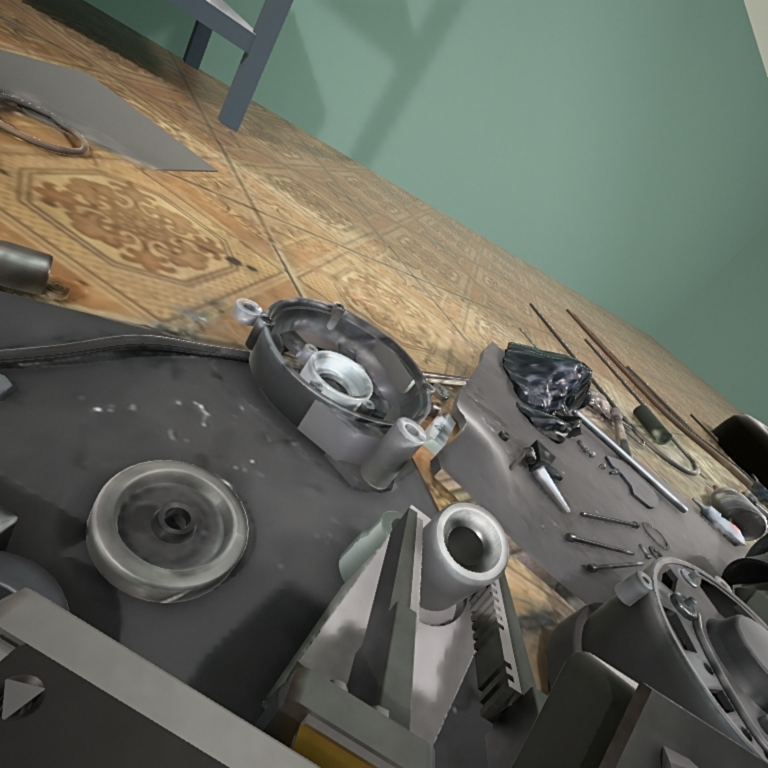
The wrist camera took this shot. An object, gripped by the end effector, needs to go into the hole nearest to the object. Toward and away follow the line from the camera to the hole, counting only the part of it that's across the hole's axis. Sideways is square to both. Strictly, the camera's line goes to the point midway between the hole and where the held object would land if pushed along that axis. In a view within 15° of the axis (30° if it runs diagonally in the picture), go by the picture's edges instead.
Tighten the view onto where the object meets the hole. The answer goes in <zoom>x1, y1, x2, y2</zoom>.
<zoom>340, 500, 500, 660</zoom>
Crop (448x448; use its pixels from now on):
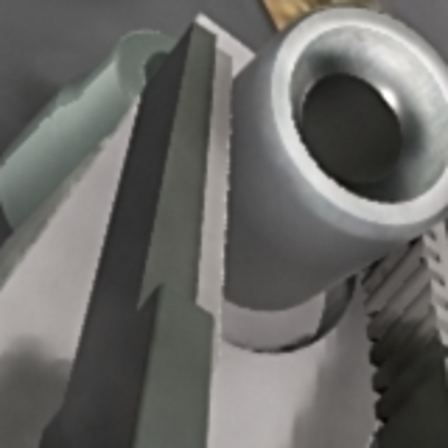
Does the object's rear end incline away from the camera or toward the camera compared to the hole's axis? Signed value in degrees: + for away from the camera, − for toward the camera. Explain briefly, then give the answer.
If it were straight, the object would be seen about 31° from end-on
It's seen about 29° from end-on
Its rear end leans 31 - 29 = 2° toward the camera, so its leading end points away from the camera
Answer: -2
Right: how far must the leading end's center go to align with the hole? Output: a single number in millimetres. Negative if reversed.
2.8
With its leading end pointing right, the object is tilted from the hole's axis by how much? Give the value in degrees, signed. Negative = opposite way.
-5
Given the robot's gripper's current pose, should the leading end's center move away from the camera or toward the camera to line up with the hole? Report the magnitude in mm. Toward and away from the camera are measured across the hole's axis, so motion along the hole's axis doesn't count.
2.5 mm toward
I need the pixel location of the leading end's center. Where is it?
(255,202)
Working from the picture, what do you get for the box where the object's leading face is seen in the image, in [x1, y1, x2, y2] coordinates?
[159, 103, 347, 311]
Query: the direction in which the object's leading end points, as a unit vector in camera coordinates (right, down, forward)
[-0.31, 0.60, 0.74]
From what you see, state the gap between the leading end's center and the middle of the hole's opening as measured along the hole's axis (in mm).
1.4
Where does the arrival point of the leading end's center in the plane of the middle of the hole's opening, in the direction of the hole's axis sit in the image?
(251,206)
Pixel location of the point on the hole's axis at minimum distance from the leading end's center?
(259,231)
